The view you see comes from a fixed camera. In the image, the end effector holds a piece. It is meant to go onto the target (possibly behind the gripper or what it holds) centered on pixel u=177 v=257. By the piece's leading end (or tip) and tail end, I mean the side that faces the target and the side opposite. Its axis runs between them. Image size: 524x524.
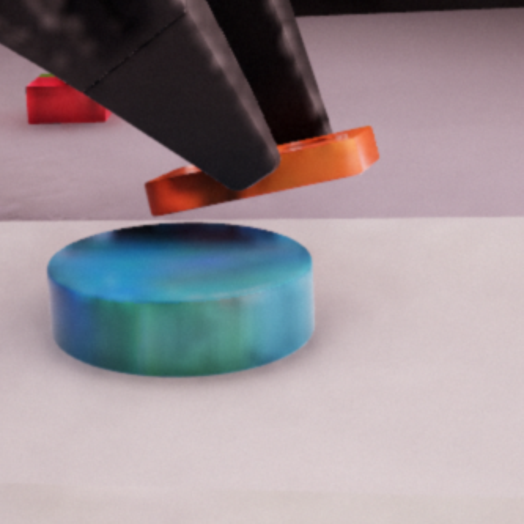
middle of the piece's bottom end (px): (266, 187)
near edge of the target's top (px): (174, 302)
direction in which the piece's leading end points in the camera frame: [0.24, 0.97, -0.04]
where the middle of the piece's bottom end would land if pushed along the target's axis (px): (268, 233)
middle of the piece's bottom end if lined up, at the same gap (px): (174, 209)
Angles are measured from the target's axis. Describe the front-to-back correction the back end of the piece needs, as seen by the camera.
Leaning toward the camera
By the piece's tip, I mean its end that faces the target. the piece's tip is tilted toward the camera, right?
yes
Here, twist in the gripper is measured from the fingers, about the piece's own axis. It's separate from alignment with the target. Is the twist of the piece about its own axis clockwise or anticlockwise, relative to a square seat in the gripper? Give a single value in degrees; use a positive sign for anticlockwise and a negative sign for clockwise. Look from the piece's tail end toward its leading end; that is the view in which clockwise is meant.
+9
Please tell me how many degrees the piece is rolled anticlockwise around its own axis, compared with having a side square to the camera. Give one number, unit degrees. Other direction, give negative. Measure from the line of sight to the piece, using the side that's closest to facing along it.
-15
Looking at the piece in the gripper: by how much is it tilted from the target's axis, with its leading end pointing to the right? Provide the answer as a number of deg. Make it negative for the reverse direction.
+12
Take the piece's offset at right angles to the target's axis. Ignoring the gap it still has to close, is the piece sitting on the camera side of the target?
No
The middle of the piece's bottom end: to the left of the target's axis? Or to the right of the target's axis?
right
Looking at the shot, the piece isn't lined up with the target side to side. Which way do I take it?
Left
